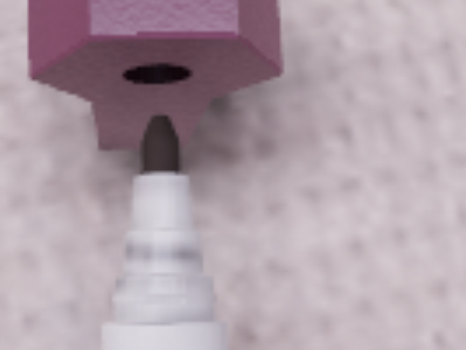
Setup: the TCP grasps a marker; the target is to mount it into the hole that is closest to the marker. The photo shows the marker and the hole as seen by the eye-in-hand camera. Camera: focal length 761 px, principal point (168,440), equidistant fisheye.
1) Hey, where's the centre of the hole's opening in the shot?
(157,74)

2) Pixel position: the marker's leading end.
(159,115)

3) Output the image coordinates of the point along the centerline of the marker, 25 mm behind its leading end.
(164,309)

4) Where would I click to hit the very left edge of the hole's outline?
(122,76)

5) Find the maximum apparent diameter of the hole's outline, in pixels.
70 px

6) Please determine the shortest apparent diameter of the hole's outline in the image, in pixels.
20 px

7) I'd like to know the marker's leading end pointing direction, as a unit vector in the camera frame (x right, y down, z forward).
[-0.03, -0.99, -0.17]

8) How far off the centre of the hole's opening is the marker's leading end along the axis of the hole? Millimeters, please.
4.8 mm

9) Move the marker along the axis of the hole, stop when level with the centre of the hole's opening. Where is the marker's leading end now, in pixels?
(158,80)

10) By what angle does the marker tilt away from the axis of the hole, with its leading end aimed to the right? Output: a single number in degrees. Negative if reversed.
+1

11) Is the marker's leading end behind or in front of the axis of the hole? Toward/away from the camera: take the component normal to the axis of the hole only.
behind

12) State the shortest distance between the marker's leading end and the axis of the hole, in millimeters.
2.5 mm
